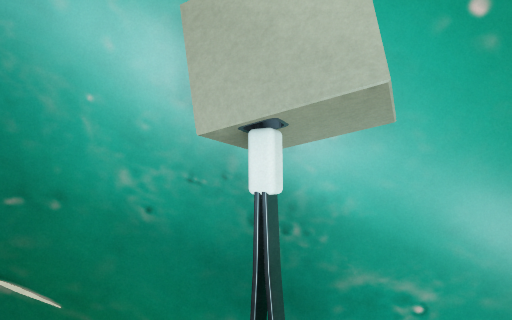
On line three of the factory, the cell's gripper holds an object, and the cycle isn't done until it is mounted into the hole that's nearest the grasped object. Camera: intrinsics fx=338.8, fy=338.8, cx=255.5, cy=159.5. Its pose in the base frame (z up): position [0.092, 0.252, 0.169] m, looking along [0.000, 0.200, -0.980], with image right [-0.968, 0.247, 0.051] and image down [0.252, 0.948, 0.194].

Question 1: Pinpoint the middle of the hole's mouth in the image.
(263, 126)

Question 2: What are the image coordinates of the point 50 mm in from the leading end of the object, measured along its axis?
(267, 303)

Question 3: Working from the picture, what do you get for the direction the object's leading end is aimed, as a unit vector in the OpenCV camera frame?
[-0.01, -1.00, 0.07]

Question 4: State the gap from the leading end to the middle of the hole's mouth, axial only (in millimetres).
1 mm

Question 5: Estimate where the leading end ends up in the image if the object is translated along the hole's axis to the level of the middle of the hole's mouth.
(264, 126)

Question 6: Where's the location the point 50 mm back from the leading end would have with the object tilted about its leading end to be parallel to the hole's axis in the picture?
(294, 307)

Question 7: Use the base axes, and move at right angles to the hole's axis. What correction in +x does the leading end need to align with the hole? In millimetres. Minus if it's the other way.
0

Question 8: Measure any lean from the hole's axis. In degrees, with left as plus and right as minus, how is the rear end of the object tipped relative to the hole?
+8°

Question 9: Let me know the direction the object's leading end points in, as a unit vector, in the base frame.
[-0.24, -0.94, -0.26]

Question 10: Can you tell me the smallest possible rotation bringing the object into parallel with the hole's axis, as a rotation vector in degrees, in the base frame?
[6, -4, 8]

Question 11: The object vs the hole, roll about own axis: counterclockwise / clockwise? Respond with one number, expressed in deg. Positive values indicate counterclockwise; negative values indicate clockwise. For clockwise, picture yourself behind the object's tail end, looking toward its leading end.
2

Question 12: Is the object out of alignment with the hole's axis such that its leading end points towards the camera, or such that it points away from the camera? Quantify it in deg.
Towards, 5 degrees

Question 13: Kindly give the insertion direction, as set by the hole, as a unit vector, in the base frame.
[-0.10, -0.93, -0.36]
